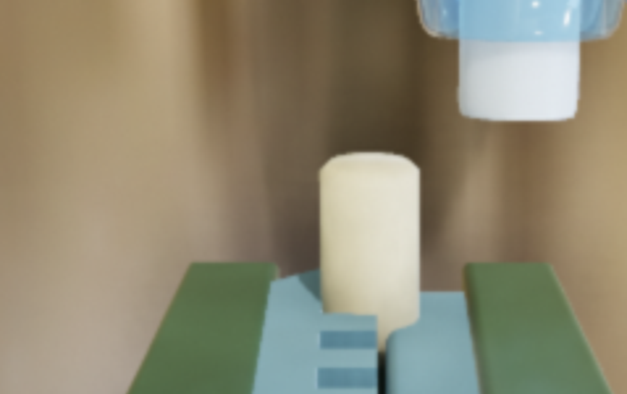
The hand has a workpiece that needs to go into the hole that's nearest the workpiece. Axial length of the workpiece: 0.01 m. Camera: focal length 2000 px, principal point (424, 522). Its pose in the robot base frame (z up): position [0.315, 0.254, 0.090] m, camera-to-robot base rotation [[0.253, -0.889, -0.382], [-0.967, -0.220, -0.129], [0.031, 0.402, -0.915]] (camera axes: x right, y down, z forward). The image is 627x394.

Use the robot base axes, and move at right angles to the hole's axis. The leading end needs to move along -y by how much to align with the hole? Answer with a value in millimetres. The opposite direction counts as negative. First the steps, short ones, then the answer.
Move right ≈ 5.3 mm, along [0.25, -0.97, 0.04]
Move farther from the camera ≈ 1.7 mm, along [-0.08, -0.06, -0.99]
y: 5.3 × -0.97 + 1.7 × -0.06 = -5.2 mm
So: 5.2
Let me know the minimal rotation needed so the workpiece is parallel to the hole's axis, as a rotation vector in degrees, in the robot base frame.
[-2, 6, 0]
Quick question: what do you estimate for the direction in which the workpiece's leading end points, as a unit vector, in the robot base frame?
[0.97, 0.25, 0.01]
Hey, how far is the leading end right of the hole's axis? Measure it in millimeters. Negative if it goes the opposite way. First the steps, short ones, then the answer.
Leading end at (369, 163), hole at (517, 113)
Gap along the axis ≈ 1.6 mm
Pushed straight in, it lands at (369, 118)
Its miss has a component of 148.3 px left
Scale that way ≈ 27.9 px/mm
Offset = 148.3 / 27.9 = 5.3 mm
So: -5.3
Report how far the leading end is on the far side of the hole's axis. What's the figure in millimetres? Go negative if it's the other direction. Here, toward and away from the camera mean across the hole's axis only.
-1.7
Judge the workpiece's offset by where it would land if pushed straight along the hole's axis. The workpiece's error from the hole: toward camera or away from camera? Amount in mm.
Toward camera, 1.7 mm.
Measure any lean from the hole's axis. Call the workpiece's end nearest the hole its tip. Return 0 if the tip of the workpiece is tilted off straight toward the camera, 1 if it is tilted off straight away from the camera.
0
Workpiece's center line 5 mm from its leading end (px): (370, 297)
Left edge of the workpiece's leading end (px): (319, 162)
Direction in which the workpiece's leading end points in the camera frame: [0.00, -0.91, -0.41]
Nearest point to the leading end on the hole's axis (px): (516, 157)
